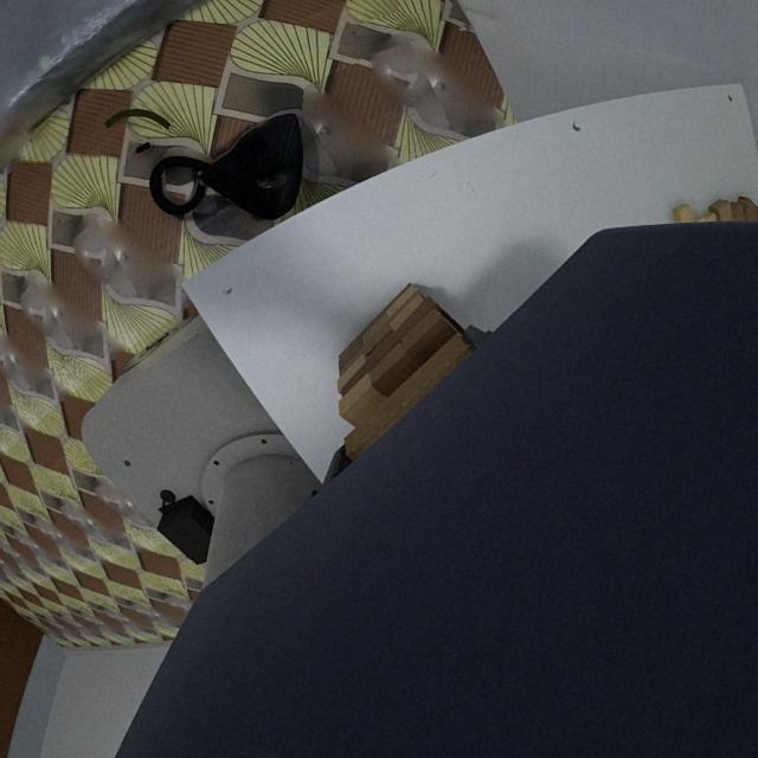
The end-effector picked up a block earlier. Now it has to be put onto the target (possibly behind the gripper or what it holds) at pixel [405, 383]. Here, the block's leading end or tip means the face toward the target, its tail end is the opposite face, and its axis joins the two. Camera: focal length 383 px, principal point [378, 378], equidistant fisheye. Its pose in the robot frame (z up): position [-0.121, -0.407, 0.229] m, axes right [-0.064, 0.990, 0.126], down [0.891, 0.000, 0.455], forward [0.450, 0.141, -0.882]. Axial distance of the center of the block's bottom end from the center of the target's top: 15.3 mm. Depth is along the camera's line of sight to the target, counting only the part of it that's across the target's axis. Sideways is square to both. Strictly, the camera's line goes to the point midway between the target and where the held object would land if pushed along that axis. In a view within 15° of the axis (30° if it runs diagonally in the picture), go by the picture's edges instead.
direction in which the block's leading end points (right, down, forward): [-0.13, -0.47, 0.87]
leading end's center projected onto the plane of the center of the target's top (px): [408, 385]
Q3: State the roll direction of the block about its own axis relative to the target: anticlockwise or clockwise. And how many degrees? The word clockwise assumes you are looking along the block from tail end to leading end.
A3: 1° clockwise
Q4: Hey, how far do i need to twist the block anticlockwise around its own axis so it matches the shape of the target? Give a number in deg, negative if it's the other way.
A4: 1
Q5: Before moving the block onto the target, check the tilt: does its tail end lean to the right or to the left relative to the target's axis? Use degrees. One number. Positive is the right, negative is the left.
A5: 0
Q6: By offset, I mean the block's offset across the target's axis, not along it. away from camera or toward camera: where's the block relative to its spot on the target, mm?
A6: away from camera, 1.6 mm
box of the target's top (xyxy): [370, 350, 439, 412]
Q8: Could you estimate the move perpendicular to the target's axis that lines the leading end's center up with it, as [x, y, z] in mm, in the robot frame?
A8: [-1.2, -1.2, 0.0]
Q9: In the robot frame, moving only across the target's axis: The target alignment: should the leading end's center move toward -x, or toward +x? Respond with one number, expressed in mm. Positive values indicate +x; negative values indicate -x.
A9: -1.2
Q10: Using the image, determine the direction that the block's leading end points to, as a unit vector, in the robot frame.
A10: [-0.01, -0.01, -1.00]
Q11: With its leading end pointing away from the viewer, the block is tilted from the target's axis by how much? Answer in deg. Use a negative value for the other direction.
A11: -1
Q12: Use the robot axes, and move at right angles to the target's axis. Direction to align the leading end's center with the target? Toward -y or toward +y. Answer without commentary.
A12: -y
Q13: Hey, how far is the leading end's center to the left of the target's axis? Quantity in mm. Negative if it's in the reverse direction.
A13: -0.5
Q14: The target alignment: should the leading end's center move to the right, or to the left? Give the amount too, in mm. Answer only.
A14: 0.5 mm left
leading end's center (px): [415, 402]
